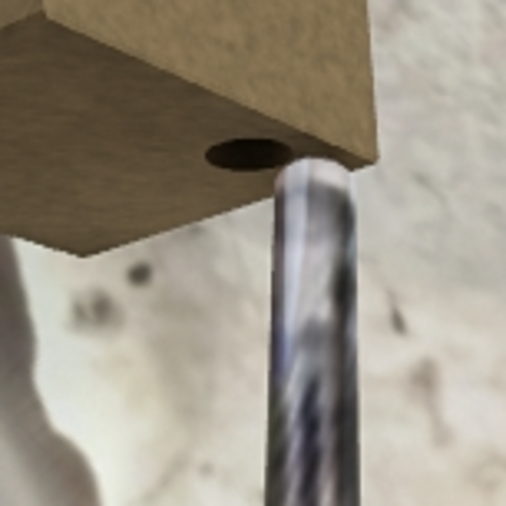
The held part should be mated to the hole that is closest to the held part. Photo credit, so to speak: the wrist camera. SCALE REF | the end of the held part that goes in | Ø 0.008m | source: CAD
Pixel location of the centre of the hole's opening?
(249, 155)

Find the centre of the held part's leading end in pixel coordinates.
(315, 178)

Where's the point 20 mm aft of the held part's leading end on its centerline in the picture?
(313, 355)

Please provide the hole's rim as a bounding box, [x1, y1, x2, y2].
[204, 137, 294, 171]

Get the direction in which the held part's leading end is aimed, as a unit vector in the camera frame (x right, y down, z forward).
[0.02, -0.66, 0.75]

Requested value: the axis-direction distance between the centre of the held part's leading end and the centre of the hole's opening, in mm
2.1 mm

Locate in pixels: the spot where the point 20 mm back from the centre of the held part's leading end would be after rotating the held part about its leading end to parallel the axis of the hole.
(326, 384)

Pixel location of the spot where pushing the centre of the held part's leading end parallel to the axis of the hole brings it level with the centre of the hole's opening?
(314, 158)

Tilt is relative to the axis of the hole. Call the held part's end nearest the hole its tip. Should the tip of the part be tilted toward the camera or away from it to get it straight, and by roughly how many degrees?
Toward the camera, 18°

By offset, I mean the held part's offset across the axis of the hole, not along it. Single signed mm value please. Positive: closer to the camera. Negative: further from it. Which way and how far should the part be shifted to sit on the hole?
1.5

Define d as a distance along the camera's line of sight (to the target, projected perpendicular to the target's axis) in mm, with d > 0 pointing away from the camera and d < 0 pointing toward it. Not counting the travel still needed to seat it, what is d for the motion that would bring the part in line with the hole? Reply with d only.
-1.5
